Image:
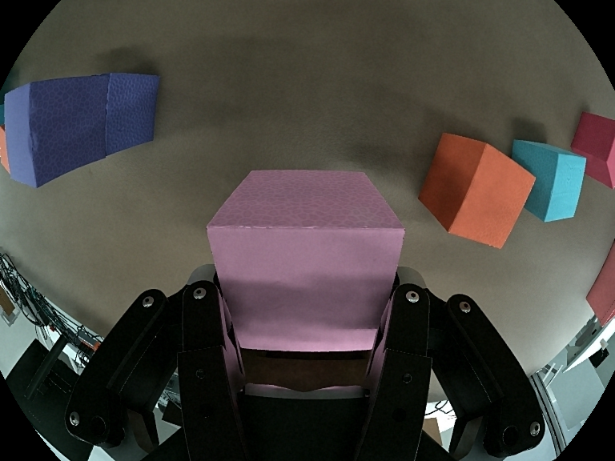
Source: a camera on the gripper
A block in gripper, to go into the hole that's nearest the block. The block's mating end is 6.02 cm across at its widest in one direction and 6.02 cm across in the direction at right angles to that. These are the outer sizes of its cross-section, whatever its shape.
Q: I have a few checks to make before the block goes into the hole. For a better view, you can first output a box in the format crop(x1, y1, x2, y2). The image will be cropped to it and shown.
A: crop(140, 111, 490, 461)
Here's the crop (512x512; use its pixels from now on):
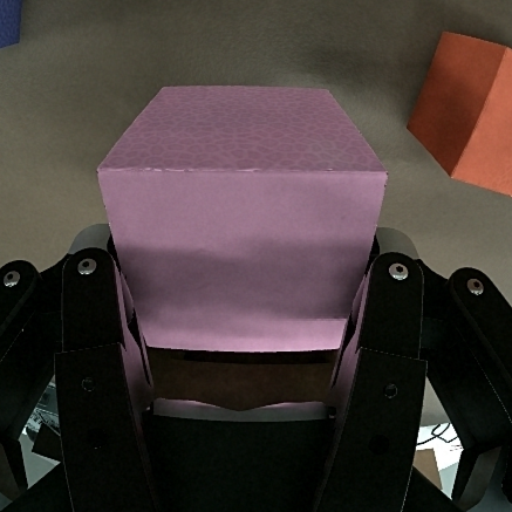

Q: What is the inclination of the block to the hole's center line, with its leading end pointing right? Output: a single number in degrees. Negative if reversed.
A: -0.9

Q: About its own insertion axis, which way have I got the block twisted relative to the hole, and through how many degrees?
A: Counterclockwise, through 2.0 degrees.

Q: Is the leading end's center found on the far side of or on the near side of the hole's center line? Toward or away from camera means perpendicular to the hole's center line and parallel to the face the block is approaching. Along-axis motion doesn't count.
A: Near side

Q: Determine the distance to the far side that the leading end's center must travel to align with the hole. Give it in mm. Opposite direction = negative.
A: 6

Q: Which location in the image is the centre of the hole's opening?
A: x=257, y=300

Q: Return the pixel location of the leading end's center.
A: x=244, y=283

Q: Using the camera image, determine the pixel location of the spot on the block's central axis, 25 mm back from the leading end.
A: x=244, y=231

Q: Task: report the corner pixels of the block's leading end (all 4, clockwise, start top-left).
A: x=176, y=229, x=314, y=231, x=339, y=351, x=147, y=348

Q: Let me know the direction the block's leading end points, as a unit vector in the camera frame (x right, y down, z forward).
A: [-0.01, 0.86, 0.51]

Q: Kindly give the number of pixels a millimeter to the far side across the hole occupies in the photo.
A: 1.8

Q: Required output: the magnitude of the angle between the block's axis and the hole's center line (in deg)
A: 1.4°
